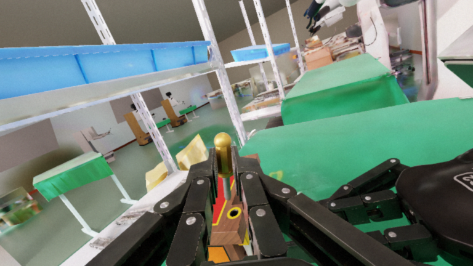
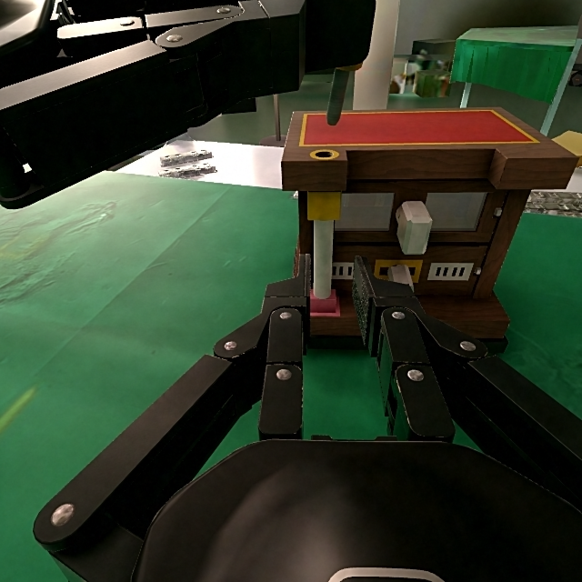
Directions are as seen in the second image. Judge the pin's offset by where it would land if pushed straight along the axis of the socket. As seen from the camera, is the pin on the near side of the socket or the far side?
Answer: far
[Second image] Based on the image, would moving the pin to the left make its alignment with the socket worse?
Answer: No
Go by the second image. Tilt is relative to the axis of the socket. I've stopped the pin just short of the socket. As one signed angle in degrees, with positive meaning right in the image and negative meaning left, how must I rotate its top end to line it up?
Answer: -9°
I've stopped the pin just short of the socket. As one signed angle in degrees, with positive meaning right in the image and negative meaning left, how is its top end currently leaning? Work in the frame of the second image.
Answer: 9°
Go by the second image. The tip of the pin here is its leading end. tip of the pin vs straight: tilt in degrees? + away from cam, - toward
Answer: +14°
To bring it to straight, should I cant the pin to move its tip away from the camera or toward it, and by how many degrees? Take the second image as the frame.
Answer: Tip toward the camera, 14°
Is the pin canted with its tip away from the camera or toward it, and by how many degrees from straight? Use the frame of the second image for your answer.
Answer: Tip away from the camera, 14°
